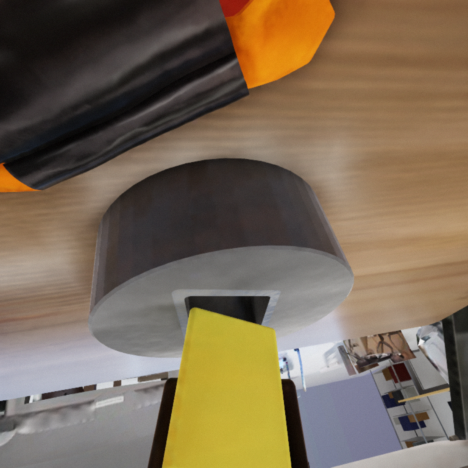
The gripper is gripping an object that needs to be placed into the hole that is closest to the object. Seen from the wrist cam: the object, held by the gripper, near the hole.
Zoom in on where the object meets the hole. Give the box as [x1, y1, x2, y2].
[60, 178, 350, 468]
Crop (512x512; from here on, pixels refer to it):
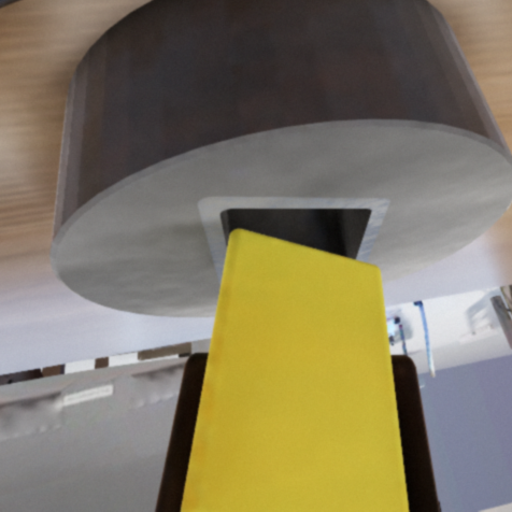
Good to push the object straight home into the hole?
Not yet. Swing the object's rear end 10 deg to the right and 20 deg away from the viewer, pivoting on its leading end. Then push it straight in.
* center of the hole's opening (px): (298, 249)
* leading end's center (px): (306, 311)
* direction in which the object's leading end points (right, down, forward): [0.02, -0.57, 0.82]
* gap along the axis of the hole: 13 mm
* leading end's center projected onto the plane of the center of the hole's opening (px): (295, 249)
